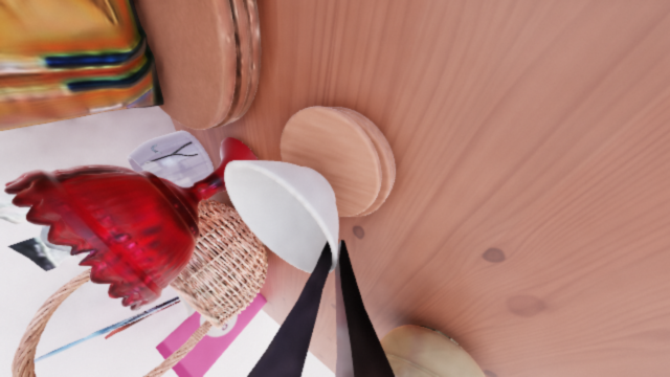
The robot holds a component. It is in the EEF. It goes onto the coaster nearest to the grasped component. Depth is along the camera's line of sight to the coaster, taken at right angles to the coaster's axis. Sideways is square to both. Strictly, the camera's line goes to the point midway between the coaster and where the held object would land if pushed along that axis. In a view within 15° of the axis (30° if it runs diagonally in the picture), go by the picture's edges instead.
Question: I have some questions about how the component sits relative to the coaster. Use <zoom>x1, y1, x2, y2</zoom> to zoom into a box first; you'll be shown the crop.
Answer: <zoom>230, 100, 430, 300</zoom>
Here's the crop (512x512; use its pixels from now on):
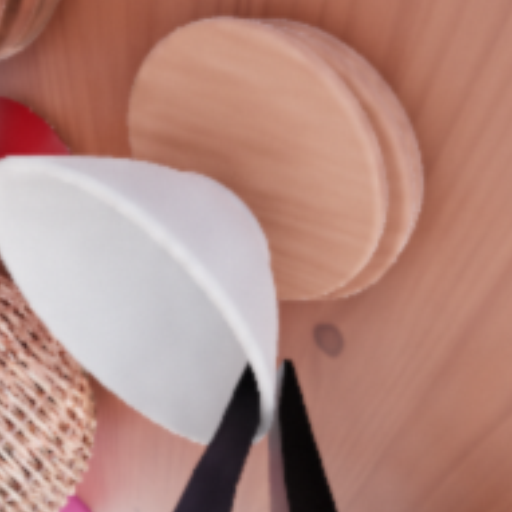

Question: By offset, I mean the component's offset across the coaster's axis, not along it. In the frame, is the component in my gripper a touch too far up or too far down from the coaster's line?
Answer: down

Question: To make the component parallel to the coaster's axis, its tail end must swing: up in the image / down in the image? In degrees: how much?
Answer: 3.0 degrees up

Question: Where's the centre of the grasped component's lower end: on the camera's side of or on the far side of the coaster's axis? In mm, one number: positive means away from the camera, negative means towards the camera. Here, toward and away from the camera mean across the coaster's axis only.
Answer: 8

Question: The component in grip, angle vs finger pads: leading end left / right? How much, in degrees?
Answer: 27.0 degrees right

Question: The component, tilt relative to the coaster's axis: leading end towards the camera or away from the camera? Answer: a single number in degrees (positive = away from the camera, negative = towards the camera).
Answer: -3.5

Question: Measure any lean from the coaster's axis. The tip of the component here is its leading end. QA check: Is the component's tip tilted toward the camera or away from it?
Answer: The tip is tilted 3.5° toward the camera.

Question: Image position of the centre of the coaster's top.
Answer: [237, 179]

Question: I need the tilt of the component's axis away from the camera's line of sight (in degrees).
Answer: 55.3

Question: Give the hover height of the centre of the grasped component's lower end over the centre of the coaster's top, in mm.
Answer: 14

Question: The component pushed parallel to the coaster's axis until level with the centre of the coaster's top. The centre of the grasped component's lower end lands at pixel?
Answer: [237, 209]

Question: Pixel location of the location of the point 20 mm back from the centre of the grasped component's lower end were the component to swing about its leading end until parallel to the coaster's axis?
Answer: [164, 270]

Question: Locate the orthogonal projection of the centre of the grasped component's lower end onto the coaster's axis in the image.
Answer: [209, 201]
